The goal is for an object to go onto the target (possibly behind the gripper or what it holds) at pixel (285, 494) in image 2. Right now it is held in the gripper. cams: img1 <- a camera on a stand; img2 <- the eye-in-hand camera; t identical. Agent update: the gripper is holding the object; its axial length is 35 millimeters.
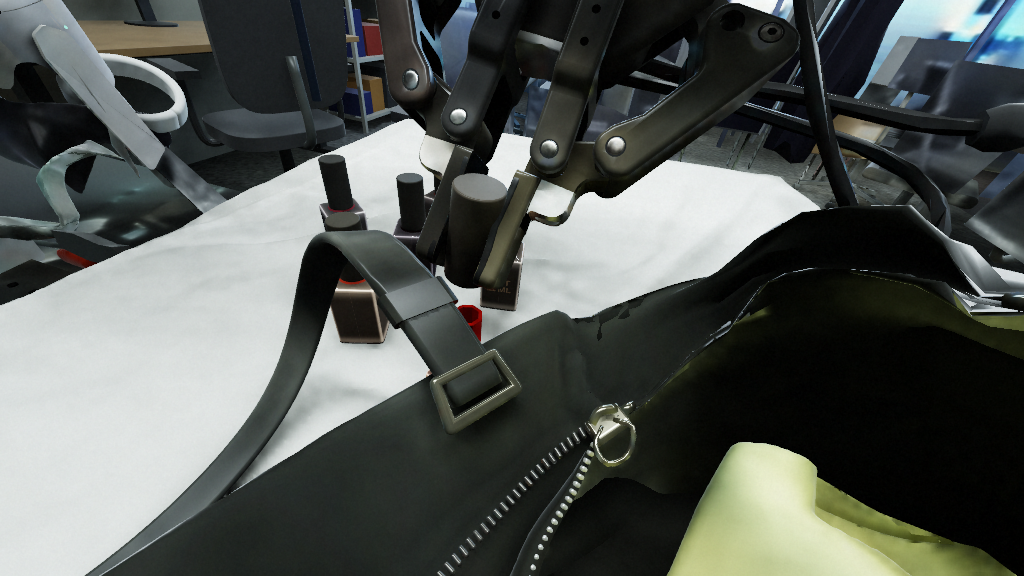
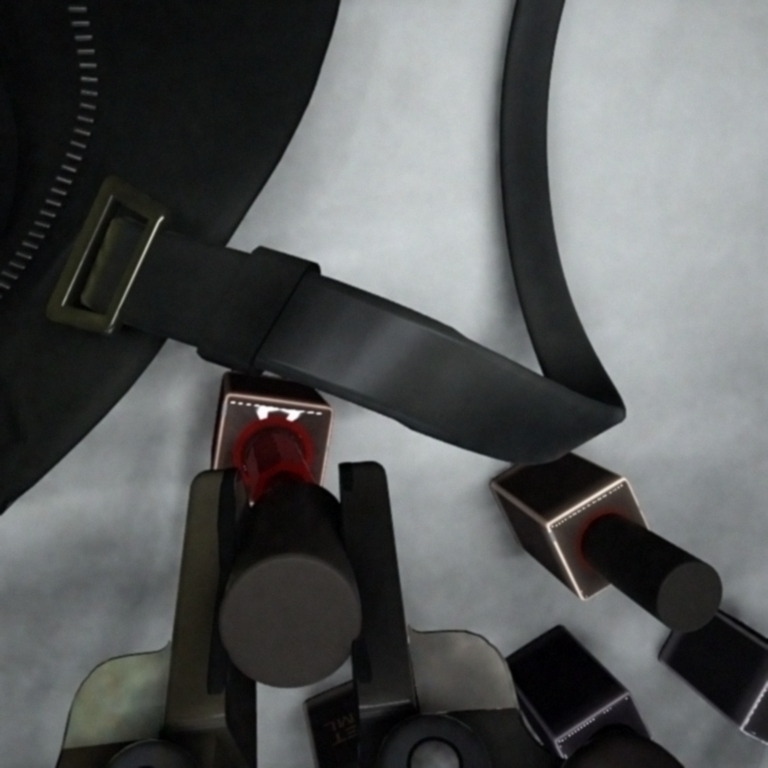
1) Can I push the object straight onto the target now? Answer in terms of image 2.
No. Swing the object's rear end 7 deg to the right and 3 deg further from the camera, pivoting on its leading end. Then push it straight on.
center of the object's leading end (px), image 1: [467, 273]
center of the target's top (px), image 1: [466, 314]
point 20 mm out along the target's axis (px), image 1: [467, 274]
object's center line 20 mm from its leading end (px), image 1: [474, 227]
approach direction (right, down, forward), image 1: [-0.09, 0.78, 0.62]
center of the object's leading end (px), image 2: [296, 529]
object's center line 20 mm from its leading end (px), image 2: [293, 575]
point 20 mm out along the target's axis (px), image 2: [296, 528]
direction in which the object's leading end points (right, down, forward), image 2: [-0.10, -0.12, 0.99]
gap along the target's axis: 21 mm
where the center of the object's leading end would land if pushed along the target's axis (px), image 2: [285, 493]
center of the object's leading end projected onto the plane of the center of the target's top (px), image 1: [466, 314]
